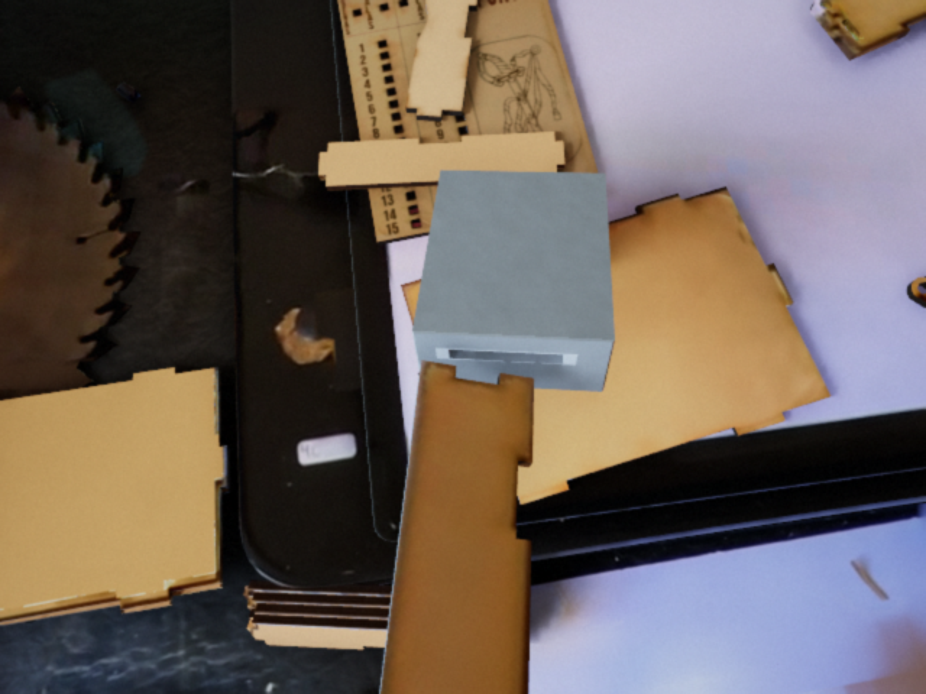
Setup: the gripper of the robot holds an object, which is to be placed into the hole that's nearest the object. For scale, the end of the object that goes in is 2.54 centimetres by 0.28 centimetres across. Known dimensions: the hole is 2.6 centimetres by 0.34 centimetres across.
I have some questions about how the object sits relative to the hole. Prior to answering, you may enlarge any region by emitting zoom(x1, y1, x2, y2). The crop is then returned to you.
zoom(240, 164, 770, 694)
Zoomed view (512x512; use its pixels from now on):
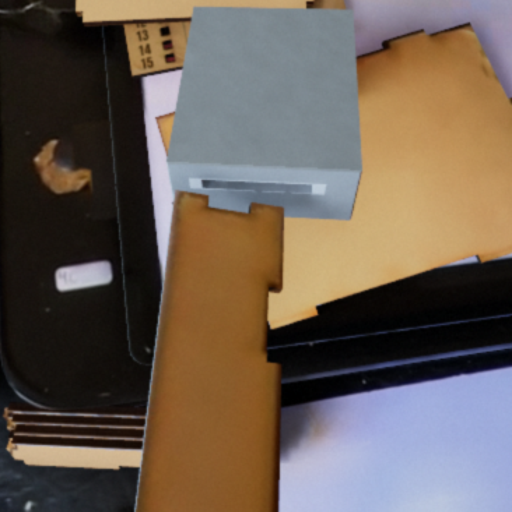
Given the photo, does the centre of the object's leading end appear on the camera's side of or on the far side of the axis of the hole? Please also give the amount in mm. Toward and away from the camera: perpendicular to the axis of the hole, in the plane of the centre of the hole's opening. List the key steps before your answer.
Leading end at (229, 201), hole at (256, 186)
Gap along the axis ≈ 5.4 mm
Pushed straight in, it lands at (230, 182)
Its miss has a component of 1.7 px towards the camera
Scale that way ≈ 2.48 px/mm
Offset = 1.7 / 2.48 = 0.7 mm
So: camera's side, 0.7 mm
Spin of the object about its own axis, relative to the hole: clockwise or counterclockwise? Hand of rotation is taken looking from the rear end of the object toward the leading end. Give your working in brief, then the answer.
Across its leading end, its midline runs from (174, 192) to (282, 209)
Matched to the hole, that would run from (174, 199) to (284, 203)
So it's rolled about 14° clockwise
So: clockwise
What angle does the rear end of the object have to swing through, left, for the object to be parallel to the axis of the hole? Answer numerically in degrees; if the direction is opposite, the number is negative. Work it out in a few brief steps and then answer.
Leading end at (229, 201)
50 mm back along its center line: (212, 431)
If it were straight, that would be at (207, 426)
The difference has a component of 5.3 px right
At about 5.4 px/mm, that's 5.3 / 5.4 = 1.0 mm
Its rear end leans asin(1.0 / 50) = 1° that way, so its leading end points left
So: +1
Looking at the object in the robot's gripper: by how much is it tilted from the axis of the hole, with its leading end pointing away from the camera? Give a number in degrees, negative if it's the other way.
-5
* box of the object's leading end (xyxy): [173, 189, 284, 212]
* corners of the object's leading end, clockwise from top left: (175, 189), (284, 206), (280, 212), (173, 195)
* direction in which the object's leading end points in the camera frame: [0.07, -0.85, 0.53]
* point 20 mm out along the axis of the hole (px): (251, 260)
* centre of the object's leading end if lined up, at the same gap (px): (255, 205)
